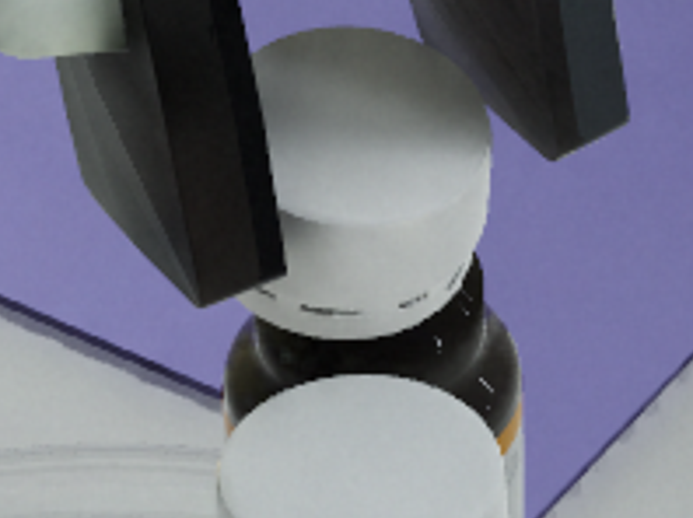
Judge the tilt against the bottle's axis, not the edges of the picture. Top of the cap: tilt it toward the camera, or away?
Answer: Away

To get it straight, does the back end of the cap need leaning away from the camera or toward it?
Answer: Away from the camera

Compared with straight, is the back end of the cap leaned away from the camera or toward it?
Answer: Toward the camera

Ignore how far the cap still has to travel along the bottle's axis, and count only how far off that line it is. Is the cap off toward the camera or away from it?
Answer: toward

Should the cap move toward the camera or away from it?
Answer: away

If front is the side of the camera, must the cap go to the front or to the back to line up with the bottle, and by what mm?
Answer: To the back, 3.5 mm.

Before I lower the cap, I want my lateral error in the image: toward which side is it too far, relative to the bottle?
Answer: The left.

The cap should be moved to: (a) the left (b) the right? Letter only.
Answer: b

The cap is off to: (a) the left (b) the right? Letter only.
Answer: a

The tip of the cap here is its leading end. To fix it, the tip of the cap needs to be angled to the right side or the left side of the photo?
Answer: It needs to be angled to the right side.

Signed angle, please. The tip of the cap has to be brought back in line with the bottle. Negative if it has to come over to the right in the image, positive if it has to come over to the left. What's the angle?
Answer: -5.7°
